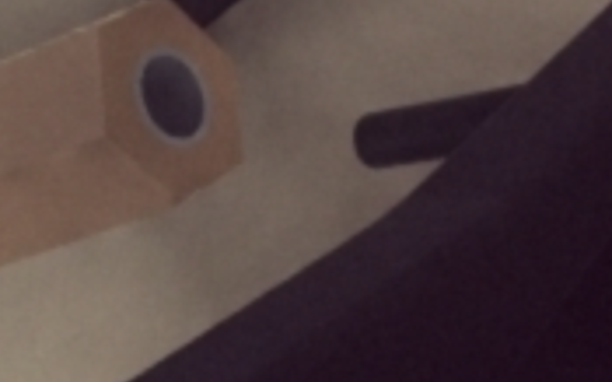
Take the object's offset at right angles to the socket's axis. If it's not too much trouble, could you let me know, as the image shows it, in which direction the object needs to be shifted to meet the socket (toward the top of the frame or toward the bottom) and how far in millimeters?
Toward the top of the frame, 8.1 mm

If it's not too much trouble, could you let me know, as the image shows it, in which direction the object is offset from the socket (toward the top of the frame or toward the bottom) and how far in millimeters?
Toward the bottom of the frame, 8.1 mm

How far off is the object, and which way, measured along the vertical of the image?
8.1 mm toward the bottom

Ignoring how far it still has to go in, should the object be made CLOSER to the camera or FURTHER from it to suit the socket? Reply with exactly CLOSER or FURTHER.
CLOSER

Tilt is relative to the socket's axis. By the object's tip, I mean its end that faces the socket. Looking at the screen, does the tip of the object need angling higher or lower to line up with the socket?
Lower

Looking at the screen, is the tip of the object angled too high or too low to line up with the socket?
Too high

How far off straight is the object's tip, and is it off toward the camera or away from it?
8°, toward the camera
